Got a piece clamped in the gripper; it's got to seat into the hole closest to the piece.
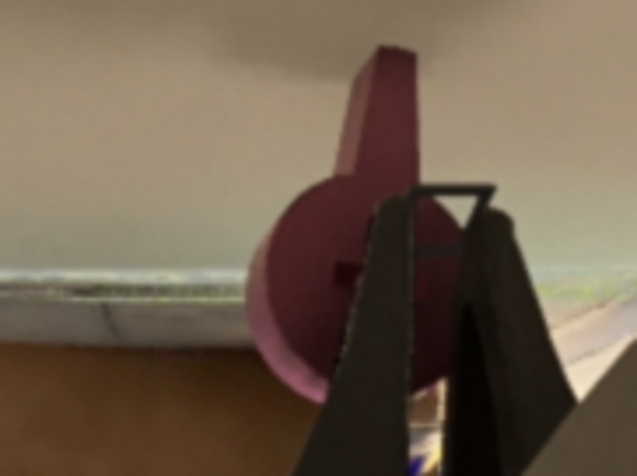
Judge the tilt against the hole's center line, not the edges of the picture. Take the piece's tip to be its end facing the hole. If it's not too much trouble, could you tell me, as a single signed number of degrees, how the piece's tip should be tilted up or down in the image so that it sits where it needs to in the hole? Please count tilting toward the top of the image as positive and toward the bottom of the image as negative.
+15°
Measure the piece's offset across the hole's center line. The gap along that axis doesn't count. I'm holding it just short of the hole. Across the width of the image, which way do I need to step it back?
To the left.
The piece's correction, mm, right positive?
-4.1 mm
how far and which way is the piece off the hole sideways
4.1 mm right
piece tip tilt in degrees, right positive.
11
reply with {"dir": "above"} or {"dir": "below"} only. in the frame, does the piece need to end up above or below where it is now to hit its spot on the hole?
{"dir": "below"}
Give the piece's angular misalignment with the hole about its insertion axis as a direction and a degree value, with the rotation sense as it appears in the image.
anticlockwise 8 deg
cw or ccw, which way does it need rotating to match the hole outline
cw
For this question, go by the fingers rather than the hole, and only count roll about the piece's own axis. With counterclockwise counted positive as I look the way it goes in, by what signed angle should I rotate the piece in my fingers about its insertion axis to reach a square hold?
-10°
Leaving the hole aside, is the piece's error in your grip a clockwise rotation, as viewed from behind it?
No
